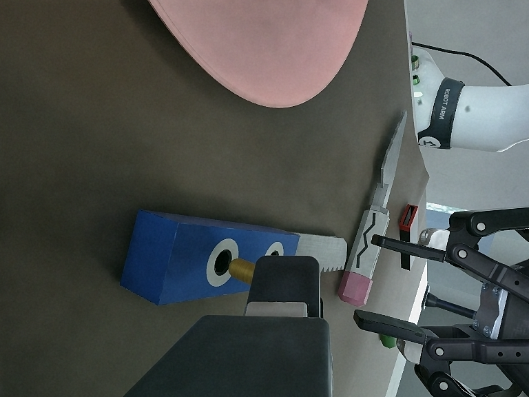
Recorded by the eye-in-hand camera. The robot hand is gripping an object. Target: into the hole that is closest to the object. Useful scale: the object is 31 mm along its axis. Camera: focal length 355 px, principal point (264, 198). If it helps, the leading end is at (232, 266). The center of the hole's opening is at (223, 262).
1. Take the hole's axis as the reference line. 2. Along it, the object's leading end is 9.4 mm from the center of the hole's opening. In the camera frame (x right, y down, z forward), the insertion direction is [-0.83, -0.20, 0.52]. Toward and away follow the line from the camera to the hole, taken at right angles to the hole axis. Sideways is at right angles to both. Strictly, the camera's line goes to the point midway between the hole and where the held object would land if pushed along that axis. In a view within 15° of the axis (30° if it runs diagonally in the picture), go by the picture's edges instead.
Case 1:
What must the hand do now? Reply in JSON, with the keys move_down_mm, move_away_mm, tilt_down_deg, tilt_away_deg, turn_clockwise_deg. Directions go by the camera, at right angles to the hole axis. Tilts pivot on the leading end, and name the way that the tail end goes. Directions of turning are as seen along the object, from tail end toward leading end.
{"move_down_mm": 0.0, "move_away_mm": 6.3, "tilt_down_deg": -1, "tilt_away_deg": 0, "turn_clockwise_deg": 0}
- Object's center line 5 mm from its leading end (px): (242, 270)
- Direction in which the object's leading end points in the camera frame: [-0.82, -0.22, 0.53]
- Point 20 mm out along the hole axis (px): (261, 277)
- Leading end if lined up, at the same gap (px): (240, 269)
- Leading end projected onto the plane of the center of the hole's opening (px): (215, 259)
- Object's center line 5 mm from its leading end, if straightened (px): (242, 270)
